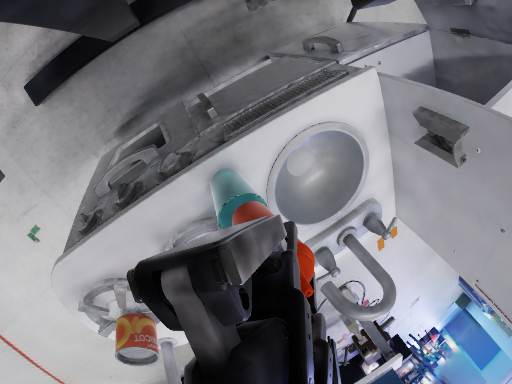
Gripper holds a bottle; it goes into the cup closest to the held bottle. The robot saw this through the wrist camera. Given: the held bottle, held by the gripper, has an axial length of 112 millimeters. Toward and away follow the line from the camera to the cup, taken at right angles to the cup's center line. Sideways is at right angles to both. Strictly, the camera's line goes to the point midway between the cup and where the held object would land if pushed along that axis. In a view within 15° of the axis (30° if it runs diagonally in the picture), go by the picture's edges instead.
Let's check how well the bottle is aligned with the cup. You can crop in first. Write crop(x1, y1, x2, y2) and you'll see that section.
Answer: crop(140, 130, 360, 350)
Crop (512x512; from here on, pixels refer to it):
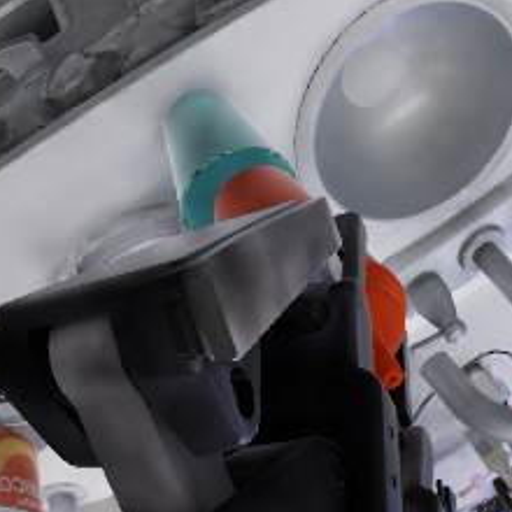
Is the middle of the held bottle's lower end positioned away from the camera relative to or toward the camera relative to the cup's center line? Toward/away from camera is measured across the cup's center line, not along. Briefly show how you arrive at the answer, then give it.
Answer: Leading end at [258, 208], cup at [240, 199]
Gap along the axis ≈ 13.8 mm
Pushed straight in, it lands at [247, 188]
Its miss has a component of 6.7 px toward the camera
Scale that way ≈ 1.95 px/mm
Offset = 6.7 / 1.95 = 3.4 mm
So: Toward
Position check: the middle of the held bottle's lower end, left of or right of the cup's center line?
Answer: Right
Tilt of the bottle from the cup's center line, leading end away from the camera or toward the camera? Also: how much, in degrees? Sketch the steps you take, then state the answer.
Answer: If it were straight, the bottle would be seen about 41° from end-on
It's seen about 26° from end-on
Its back end leans 41 - 26 = 15° toward the camera, so its leading end points away from the camera
So: 15 deg away
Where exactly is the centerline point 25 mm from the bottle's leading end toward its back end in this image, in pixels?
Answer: [277, 234]
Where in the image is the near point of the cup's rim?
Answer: [217, 157]
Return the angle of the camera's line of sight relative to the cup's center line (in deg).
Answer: 40
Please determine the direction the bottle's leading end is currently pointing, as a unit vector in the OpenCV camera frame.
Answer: [-0.28, -0.25, 0.93]
